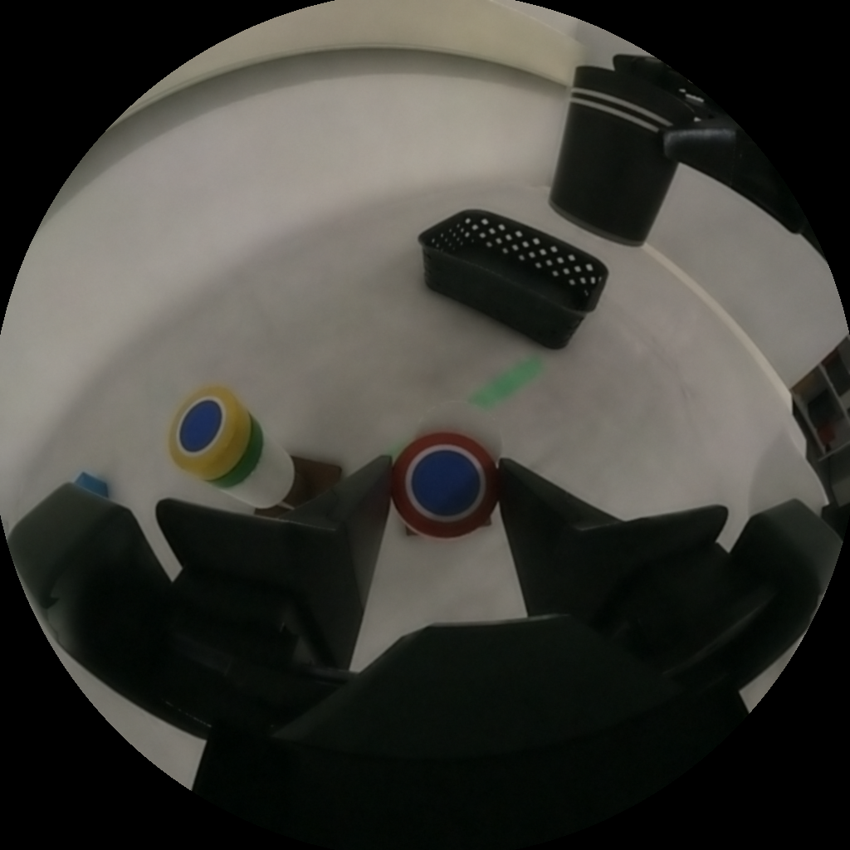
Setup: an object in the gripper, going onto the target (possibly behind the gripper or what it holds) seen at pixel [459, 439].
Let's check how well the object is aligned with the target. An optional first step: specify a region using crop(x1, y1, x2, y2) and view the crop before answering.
crop(270, 310, 650, 690)
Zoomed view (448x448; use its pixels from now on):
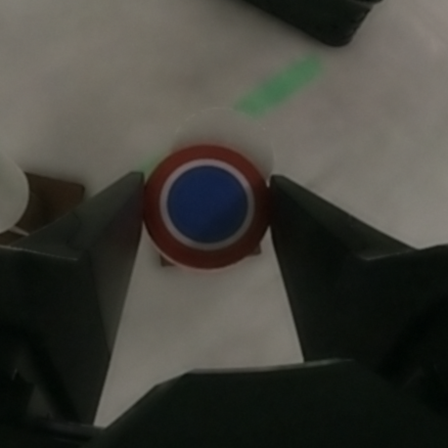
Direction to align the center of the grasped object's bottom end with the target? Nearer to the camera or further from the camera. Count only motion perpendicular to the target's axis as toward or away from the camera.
Further
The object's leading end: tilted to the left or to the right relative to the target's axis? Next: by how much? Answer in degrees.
0°
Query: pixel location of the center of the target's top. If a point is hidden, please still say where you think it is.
(223, 152)
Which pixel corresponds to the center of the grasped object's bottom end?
(204, 213)
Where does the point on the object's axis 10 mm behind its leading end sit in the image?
(206, 205)
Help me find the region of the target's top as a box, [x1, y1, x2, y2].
[169, 106, 276, 204]
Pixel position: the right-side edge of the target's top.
(275, 167)
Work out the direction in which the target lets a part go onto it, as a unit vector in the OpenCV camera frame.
[-0.01, 0.45, 0.89]
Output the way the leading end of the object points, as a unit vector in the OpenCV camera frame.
[-0.02, 0.44, 0.90]
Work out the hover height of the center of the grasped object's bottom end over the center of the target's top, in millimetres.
1.6 mm
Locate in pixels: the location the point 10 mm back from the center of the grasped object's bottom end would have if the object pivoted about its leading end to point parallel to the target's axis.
(206, 205)
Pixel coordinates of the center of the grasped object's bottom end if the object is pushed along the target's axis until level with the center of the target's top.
(204, 214)
